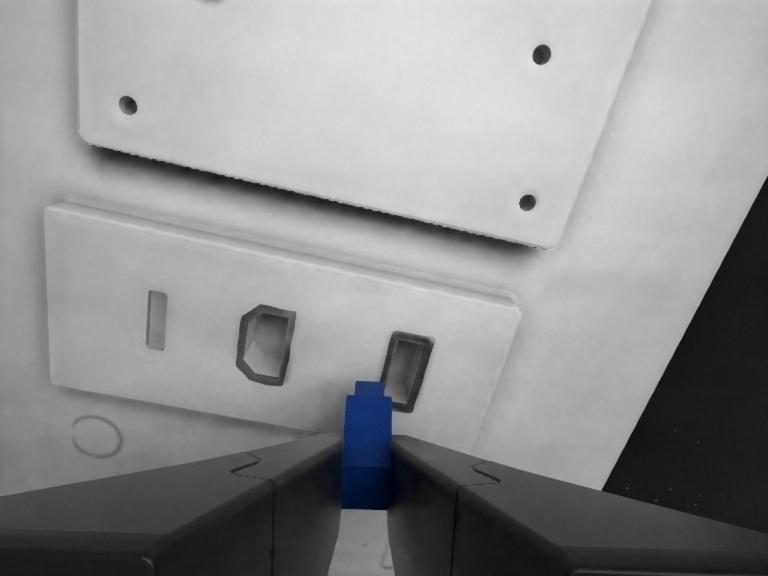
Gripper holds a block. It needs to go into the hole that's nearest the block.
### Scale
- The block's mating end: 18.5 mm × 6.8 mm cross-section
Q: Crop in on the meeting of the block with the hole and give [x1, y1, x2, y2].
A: [240, 270, 530, 560]
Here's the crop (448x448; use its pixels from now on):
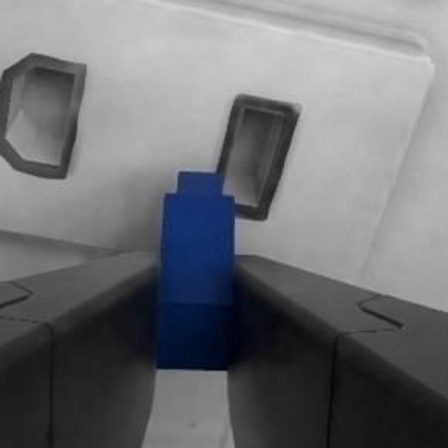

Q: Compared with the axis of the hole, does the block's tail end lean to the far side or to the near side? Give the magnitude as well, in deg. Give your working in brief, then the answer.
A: If it were straight, the block would be seen about 37° from end-on
It's seen about 31° from end-on
Its tail end leans 37 - 31 = 6° to the near side, so its leading end points to the far side
So: near side, 6 degrees

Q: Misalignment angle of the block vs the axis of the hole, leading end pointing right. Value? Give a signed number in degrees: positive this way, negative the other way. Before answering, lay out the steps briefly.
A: Leading end at (198, 224)
20 mm back along its center line: (195, 305)
If it were straight, that would be at (195, 318)
The difference has a component of 0.6 px right
At about 7.54 px/mm, that's 0.6 / 7.54 = 0.1 mm
Its tail end leans asin(0.1 / 20) = 0° that way
So: 0

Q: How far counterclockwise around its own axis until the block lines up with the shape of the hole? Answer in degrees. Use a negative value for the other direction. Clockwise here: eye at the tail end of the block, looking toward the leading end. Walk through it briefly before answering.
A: Across its leading end, its midline runs from (176, 223) to (219, 225)
Matched to the hole, that would run from (177, 220) to (219, 228)
So it's rolled about 10° counterclockwise
So: -10

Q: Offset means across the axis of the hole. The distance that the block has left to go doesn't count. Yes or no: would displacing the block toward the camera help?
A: Yes

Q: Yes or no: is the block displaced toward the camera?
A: No
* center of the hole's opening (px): (252, 160)
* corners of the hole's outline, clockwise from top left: (244, 107), (287, 115), (259, 210), (218, 202)
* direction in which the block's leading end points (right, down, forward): [-0.01, -0.26, 0.97]
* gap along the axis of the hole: 10.9 mm
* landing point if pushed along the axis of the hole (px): (199, 185)
